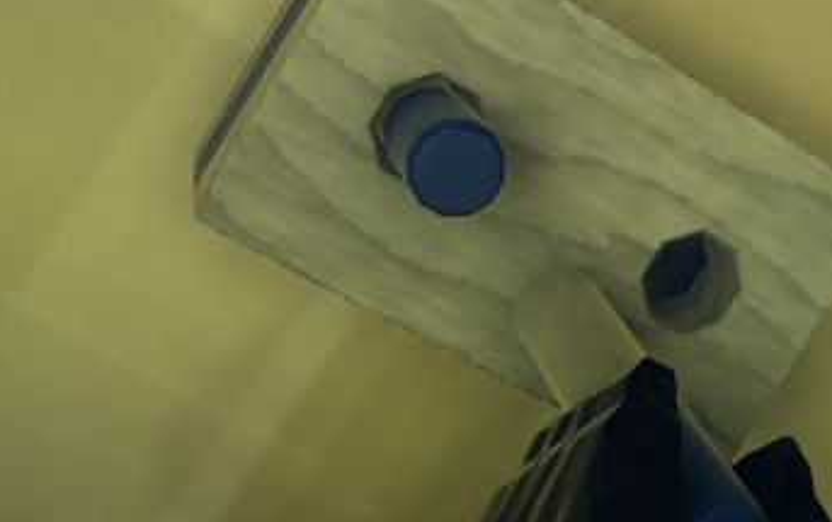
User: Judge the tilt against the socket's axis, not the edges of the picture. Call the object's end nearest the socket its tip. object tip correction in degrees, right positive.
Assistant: 2.4
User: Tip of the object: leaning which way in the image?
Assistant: Left
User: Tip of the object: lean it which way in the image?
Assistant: Right
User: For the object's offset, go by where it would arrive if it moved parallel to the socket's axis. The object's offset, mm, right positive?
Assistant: -15 mm
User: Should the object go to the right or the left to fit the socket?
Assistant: It should go to the right.
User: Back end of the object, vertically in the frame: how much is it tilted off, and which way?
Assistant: 6.7°, down
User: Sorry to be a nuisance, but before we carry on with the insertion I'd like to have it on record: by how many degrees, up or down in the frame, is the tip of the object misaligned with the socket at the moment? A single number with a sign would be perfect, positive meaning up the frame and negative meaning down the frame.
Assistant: +6.7°
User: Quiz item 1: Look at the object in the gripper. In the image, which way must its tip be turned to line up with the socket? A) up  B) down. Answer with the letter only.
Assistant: B
